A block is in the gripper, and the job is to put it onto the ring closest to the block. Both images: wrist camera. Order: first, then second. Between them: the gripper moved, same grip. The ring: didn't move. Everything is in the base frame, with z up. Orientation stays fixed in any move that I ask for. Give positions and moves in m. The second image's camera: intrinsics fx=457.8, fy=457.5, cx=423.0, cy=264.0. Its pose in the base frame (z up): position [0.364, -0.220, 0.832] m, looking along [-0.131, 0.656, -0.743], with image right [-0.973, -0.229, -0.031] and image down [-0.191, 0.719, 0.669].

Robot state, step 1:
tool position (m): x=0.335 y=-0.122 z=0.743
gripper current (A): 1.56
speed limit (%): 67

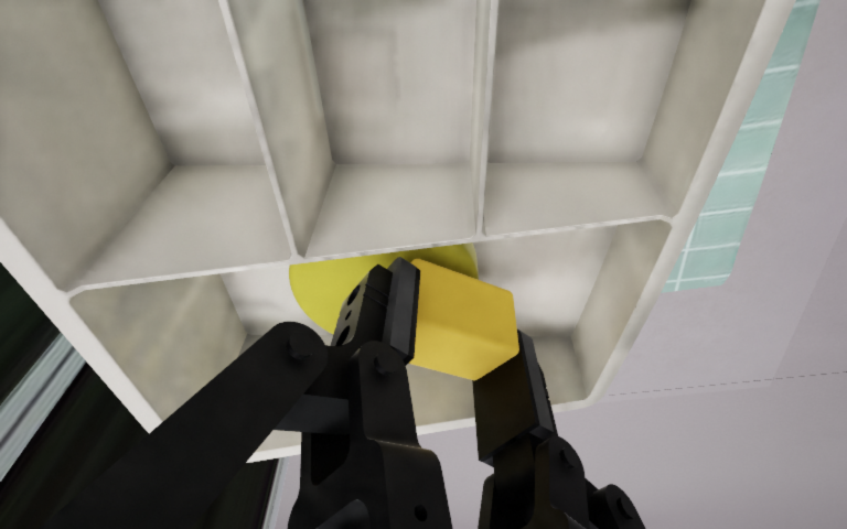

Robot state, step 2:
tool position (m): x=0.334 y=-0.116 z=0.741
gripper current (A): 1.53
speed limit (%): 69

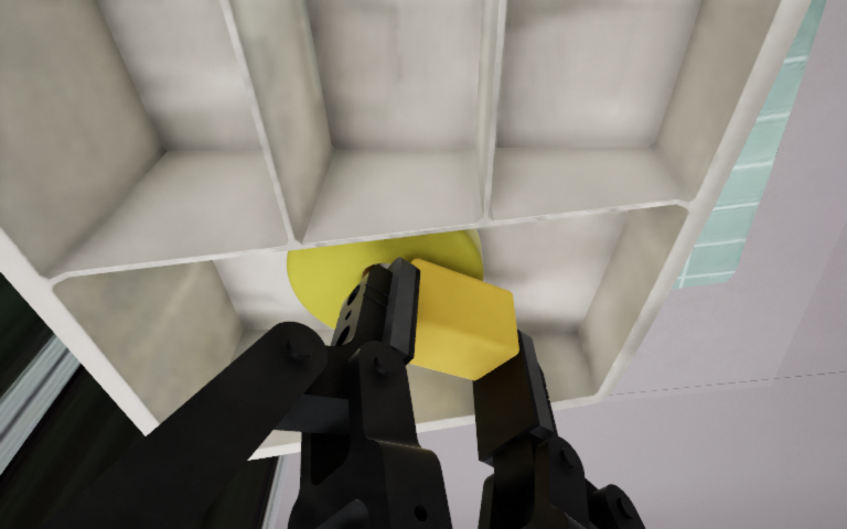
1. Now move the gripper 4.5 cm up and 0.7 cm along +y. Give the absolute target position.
x=0.334 y=-0.109 z=0.786
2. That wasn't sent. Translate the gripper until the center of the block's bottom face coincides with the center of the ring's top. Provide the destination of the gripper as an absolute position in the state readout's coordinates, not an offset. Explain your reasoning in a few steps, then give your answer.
Now at x=0.334 y=-0.116 z=0.741
Move by x=0.020 y=0.006 z=-0.004
x: 0.334 + 0.020 = 0.354
y: -0.116 + 0.006 = -0.110
z: 0.741 - 0.004 = 0.737
Final answer: x=0.354 y=-0.110 z=0.737
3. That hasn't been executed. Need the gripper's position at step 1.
x=0.335 y=-0.122 z=0.743
